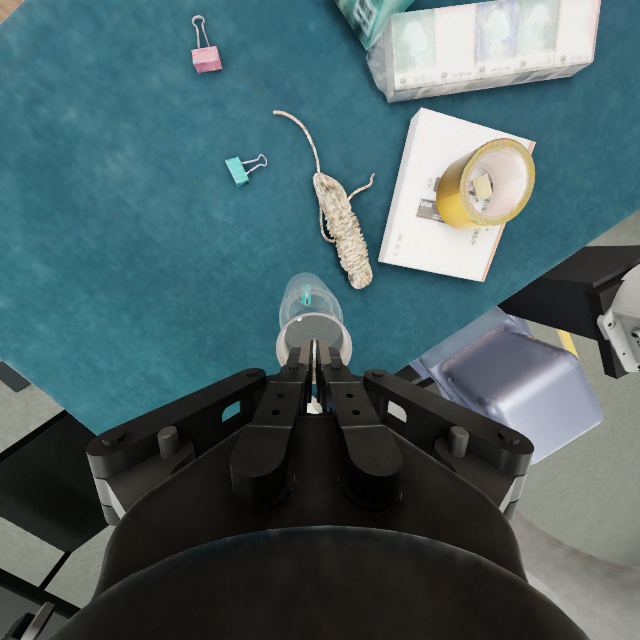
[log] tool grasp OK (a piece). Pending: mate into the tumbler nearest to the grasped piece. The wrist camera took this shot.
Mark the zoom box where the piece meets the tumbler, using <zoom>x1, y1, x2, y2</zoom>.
<zoom>230, 240, 380, 390</zoom>
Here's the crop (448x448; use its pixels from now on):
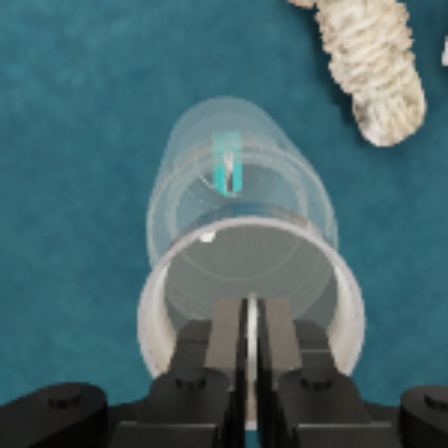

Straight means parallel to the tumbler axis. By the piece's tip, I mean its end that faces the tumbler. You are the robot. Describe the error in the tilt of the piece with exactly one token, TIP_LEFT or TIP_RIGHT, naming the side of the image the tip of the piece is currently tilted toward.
TIP_RIGHT

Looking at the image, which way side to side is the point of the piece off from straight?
Right

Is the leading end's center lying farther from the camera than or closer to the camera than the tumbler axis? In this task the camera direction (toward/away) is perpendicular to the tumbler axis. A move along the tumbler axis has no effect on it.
Closer

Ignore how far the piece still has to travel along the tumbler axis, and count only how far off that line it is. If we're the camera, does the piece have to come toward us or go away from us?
away from us

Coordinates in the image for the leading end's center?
x=251, y=294

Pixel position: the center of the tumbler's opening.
x=244, y=247

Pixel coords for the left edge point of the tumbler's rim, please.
x=160, y=263

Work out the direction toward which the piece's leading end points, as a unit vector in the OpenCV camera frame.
[-0.03, -0.26, 0.96]

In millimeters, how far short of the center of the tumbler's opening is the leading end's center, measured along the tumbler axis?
Hard to tell at this size: roughly 43 to 67 mm. A closer look would help.

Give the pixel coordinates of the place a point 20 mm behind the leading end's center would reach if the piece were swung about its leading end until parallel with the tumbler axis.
x=257, y=324
